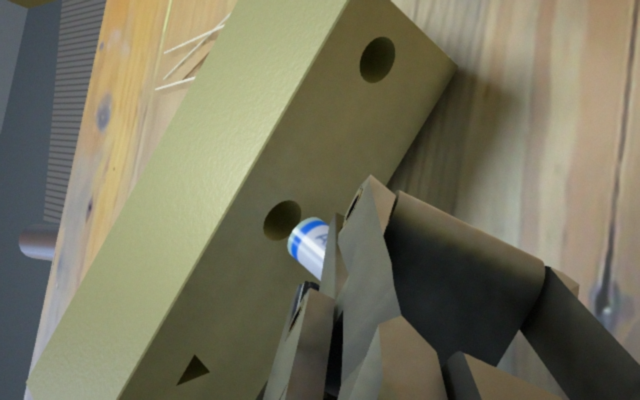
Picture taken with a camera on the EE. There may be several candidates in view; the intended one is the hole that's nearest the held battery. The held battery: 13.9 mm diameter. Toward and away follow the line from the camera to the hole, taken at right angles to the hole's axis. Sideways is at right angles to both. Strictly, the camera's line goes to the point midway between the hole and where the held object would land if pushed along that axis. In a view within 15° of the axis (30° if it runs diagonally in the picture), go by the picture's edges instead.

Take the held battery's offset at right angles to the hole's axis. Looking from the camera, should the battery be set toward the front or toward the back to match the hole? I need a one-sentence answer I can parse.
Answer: It should be set toward the back.
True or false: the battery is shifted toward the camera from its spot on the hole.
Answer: True
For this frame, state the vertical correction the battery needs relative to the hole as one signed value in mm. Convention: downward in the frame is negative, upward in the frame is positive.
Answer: -0.7 mm
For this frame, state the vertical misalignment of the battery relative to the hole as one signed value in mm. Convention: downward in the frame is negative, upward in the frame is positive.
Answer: +0.7 mm
